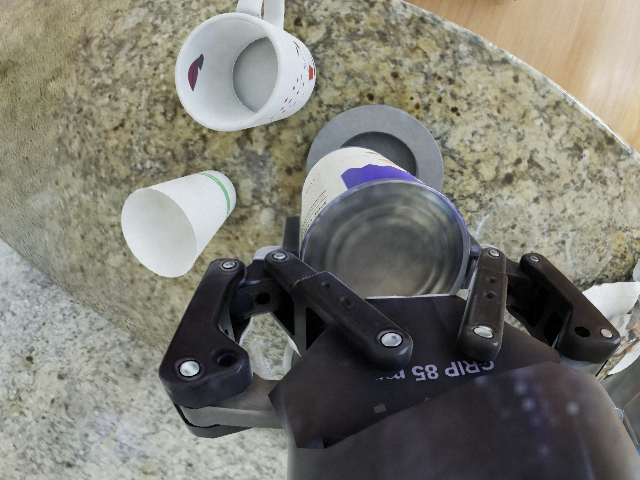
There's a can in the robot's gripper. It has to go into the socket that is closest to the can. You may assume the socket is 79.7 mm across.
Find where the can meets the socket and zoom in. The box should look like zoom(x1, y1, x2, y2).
zoom(210, 30, 490, 310)
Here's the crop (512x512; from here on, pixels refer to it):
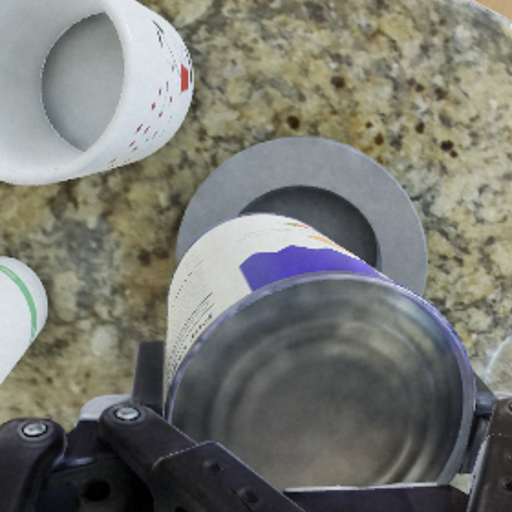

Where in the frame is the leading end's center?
[260, 305]

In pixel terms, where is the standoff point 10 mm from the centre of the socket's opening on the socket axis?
[300, 270]

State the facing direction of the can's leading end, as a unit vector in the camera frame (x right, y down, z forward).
[-0.04, -0.39, 0.92]

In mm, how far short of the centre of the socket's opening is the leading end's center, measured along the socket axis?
Unclear from nearly end-on: probably 35 to 65 mm. A side view would help.

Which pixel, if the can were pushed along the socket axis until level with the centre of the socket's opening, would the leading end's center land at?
[272, 268]

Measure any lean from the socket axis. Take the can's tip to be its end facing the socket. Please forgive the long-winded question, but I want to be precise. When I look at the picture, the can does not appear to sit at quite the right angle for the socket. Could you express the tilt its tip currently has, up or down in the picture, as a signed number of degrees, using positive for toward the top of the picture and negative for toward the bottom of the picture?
-3°

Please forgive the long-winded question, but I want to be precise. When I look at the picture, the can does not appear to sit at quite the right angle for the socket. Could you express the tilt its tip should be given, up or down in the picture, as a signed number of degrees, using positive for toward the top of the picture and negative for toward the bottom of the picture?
+3°

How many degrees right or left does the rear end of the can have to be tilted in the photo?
13° left.

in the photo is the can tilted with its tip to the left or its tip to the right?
left

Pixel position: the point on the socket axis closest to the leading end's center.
[296, 302]

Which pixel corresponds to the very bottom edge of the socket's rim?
[296, 340]

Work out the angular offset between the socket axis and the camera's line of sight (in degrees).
14 degrees

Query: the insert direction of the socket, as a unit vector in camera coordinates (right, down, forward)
[0.19, -0.43, 0.88]

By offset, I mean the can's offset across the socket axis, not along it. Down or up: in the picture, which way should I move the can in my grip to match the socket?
up

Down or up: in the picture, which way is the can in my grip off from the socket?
down

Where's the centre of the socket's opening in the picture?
[301, 265]

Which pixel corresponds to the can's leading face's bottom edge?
[258, 391]

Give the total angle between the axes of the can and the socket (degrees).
14 degrees
